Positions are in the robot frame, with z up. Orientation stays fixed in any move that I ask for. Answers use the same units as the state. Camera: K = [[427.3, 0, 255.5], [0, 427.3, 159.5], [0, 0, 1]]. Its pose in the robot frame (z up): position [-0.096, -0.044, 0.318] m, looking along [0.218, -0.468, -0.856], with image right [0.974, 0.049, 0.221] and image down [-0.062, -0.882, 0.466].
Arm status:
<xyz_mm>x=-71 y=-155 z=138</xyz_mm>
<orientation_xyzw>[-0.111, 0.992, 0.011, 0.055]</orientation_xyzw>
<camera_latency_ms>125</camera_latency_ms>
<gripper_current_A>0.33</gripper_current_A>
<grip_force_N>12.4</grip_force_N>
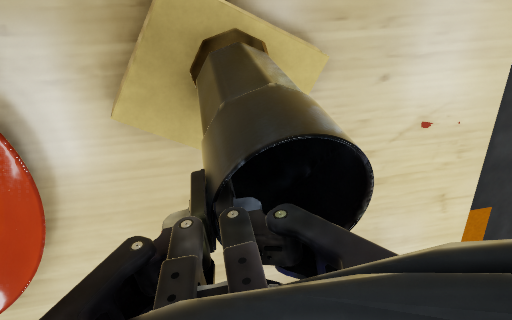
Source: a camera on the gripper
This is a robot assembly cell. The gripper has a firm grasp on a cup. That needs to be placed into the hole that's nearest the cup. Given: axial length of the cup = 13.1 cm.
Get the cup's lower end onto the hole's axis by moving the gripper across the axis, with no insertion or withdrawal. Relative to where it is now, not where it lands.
x=-1 y=4 z=0
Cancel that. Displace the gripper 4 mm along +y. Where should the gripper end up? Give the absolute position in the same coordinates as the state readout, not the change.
x=-71 y=-151 z=138
